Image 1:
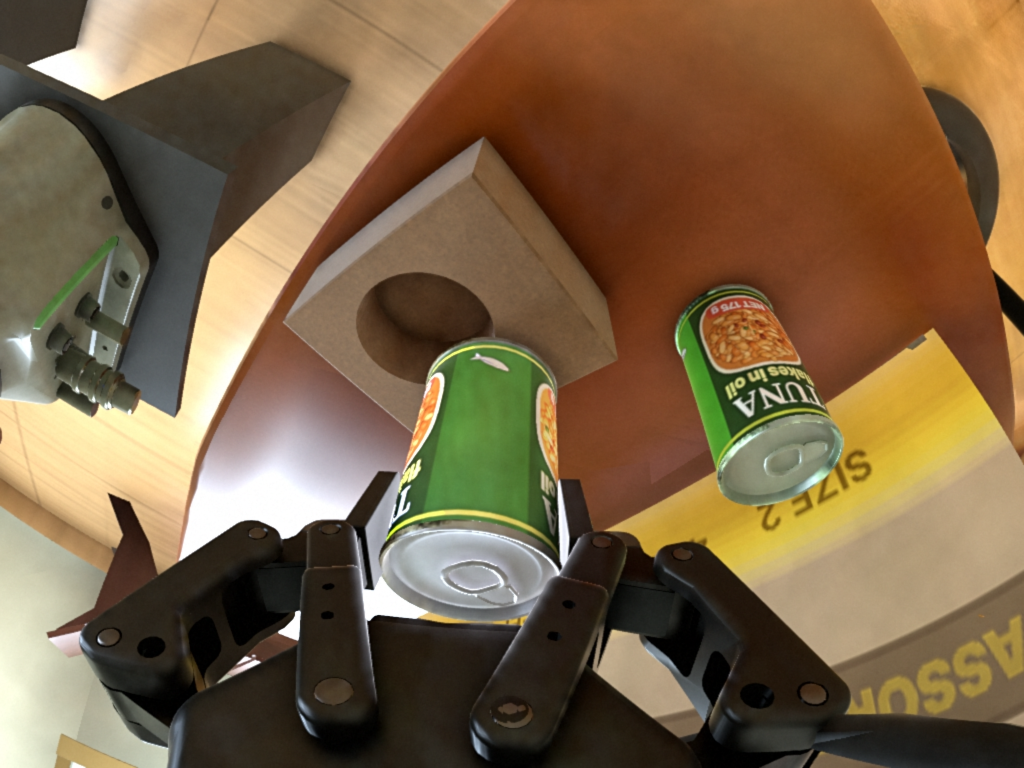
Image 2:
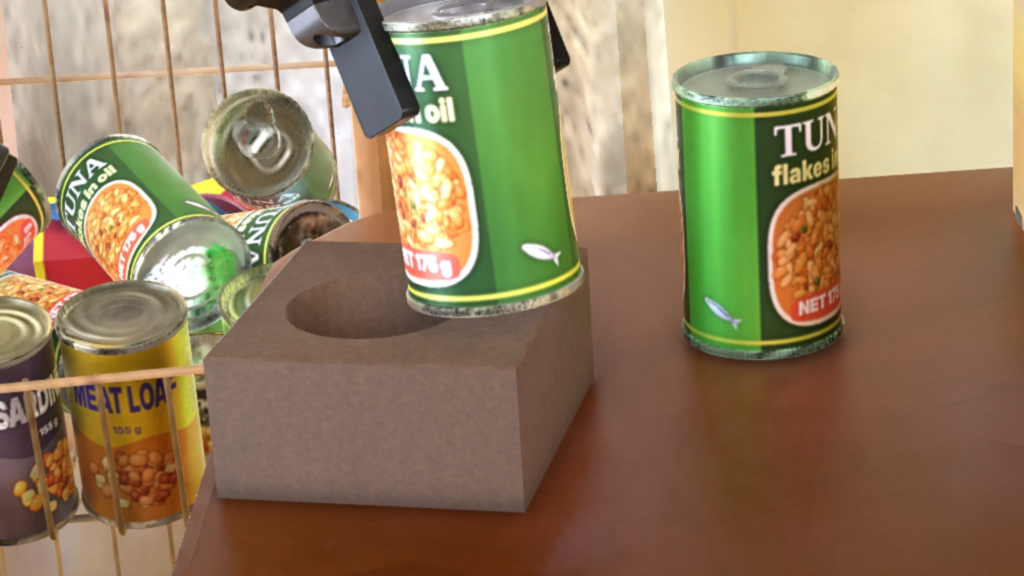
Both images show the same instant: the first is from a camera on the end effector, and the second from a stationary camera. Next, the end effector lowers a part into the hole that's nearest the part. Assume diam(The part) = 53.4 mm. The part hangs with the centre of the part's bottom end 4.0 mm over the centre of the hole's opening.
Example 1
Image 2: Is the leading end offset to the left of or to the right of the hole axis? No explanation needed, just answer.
right

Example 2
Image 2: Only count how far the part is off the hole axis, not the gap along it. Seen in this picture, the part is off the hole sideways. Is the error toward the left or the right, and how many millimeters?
Toward the right, 36.5 mm

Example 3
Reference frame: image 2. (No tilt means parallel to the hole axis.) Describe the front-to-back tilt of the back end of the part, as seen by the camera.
Leaning away from the camera

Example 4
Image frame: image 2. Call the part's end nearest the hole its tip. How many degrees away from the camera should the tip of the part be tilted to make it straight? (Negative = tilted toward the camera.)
4°

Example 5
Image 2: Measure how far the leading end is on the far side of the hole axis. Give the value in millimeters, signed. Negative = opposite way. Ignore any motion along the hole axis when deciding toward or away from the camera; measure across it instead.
-5.2

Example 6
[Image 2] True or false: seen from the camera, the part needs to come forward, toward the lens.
False

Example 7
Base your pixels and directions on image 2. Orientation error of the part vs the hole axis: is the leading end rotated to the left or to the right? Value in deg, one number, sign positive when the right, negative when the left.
+4

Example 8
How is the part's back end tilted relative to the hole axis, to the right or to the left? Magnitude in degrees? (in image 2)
4° left

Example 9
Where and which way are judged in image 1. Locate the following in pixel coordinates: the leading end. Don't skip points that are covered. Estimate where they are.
(491, 391)

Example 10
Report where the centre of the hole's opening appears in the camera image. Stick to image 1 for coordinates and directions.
(424, 333)

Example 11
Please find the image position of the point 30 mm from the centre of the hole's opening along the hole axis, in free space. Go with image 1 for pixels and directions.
(409, 387)

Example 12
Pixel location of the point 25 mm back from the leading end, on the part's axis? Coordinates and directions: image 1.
(486, 433)

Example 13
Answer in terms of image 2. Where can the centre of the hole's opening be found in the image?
(375, 304)

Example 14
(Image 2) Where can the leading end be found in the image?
(496, 289)

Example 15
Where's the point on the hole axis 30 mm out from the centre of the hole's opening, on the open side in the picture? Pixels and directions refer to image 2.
(367, 210)

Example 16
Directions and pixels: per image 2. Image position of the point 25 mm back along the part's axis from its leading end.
(484, 209)

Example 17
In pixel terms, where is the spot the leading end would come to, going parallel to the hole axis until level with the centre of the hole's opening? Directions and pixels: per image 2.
(496, 302)

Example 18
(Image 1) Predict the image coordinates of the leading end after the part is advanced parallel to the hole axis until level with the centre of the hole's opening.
(492, 385)
